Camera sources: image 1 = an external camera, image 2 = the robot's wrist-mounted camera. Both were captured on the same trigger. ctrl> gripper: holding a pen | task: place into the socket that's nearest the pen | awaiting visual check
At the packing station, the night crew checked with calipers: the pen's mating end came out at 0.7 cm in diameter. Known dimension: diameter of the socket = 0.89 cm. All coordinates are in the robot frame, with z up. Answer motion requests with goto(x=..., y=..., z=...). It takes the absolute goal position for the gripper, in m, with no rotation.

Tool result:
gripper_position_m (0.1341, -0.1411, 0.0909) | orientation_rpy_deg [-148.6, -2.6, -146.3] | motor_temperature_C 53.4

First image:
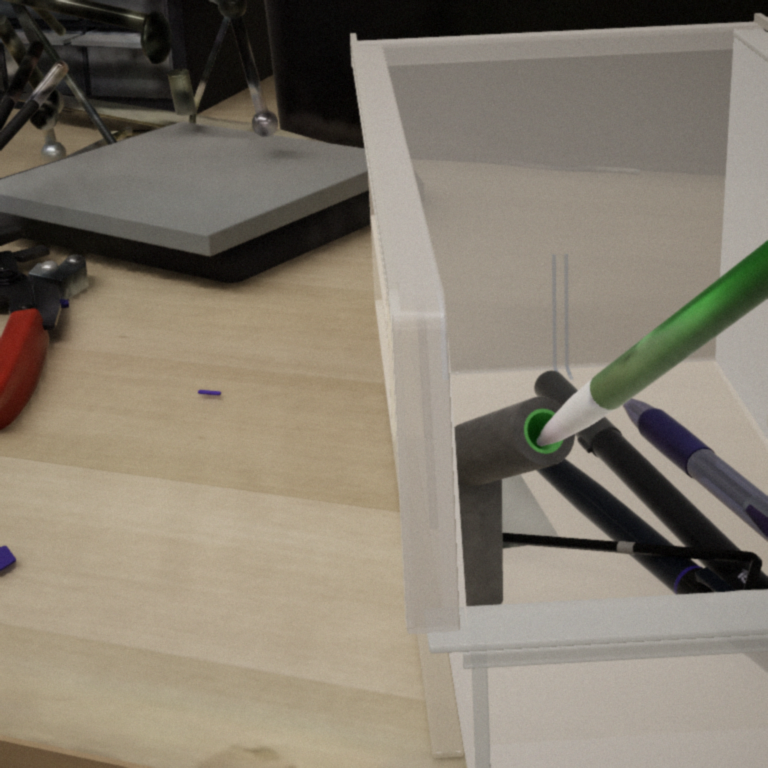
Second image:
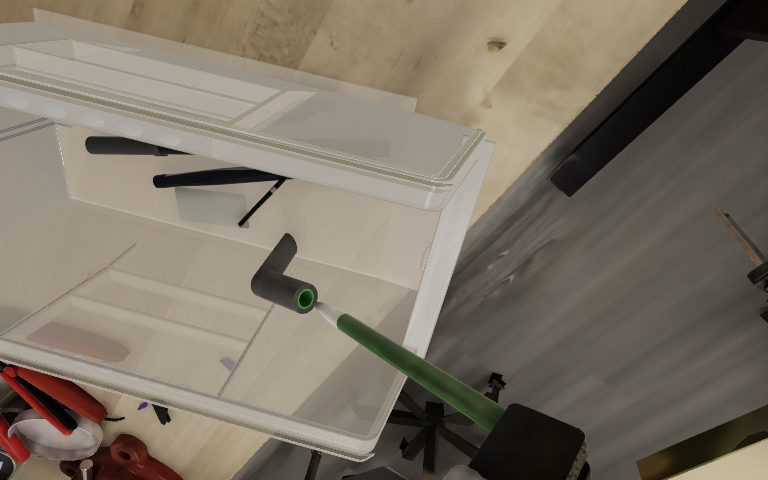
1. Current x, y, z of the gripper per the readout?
(0.1341, -0.1411, 0.0909)
